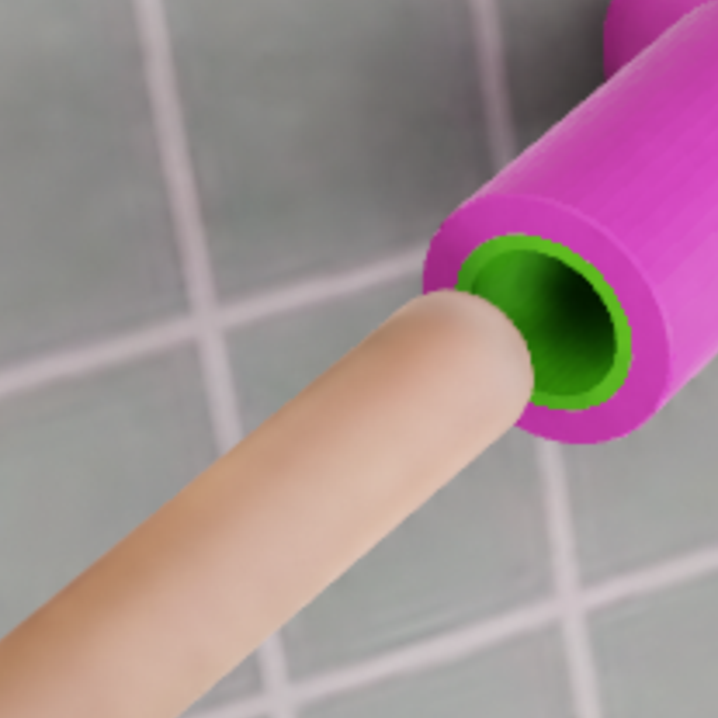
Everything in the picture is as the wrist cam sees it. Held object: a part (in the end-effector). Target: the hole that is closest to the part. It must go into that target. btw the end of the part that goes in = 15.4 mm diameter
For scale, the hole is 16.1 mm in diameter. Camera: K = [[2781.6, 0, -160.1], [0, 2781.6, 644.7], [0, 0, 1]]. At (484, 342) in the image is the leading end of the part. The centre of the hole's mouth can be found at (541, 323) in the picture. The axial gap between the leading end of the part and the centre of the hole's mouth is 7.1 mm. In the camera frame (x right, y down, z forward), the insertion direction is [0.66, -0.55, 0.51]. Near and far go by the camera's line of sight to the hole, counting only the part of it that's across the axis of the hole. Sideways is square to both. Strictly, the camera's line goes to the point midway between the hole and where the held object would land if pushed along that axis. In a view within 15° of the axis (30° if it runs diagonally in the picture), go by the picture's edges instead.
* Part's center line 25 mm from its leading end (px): (318, 484)
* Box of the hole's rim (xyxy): [470, 249, 616, 395]
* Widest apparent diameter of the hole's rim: 166 px
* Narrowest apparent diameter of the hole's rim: 122 px
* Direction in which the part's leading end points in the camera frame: [0.71, -0.57, 0.42]
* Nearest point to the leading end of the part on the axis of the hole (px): (502, 359)
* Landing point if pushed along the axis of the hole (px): (524, 306)

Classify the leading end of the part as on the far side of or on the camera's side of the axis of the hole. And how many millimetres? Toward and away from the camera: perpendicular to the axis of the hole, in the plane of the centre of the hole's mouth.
0 mm

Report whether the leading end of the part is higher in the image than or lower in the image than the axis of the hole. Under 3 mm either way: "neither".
neither

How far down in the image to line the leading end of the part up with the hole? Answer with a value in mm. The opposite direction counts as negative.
2

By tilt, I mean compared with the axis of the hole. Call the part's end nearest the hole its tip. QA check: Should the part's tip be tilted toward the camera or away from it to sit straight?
The tip should be tilted 6.2° away from the camera.

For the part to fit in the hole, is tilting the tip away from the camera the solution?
Yes
